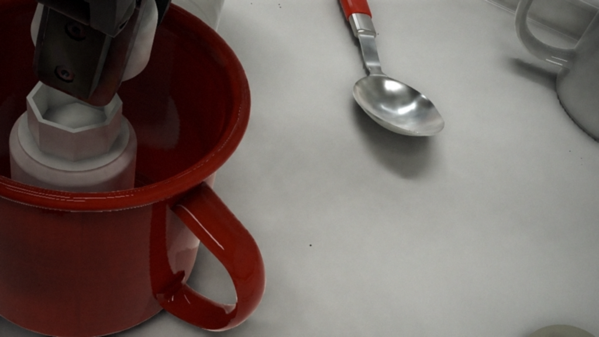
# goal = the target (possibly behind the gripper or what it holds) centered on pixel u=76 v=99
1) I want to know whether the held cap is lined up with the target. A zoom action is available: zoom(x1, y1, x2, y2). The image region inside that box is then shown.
zoom(0, 0, 240, 240)
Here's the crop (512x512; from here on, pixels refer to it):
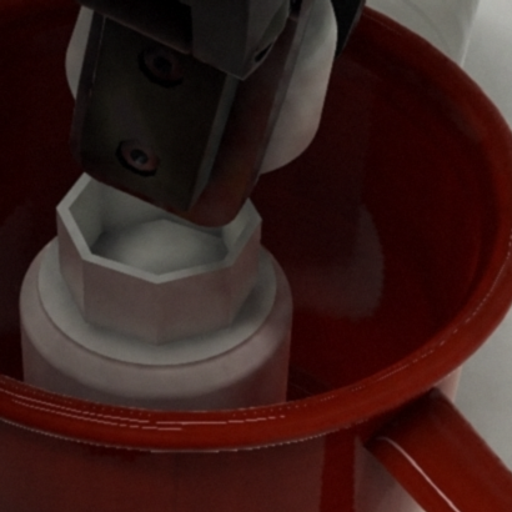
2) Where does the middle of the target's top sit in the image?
(162, 212)
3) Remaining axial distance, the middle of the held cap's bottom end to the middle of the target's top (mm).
19 mm
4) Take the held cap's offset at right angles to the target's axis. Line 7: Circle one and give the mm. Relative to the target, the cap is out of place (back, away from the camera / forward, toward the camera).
Back, away from the camera, 4 mm
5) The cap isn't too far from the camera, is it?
Yes, it is.
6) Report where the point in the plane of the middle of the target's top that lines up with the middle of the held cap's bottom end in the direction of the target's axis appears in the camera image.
(194, 193)
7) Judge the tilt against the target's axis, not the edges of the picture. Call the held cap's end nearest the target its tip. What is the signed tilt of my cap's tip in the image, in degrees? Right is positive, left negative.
-9.4°
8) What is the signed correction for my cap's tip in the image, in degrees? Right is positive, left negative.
9.4°
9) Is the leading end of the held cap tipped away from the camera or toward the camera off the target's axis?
Away
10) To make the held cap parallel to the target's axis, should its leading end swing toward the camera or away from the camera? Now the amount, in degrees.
Toward, 5.6°
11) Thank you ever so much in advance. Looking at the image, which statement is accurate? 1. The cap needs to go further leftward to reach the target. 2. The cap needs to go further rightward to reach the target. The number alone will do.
1
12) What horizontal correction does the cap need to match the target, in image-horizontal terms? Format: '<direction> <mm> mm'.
left 4 mm
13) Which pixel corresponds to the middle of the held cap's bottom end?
(197, 83)
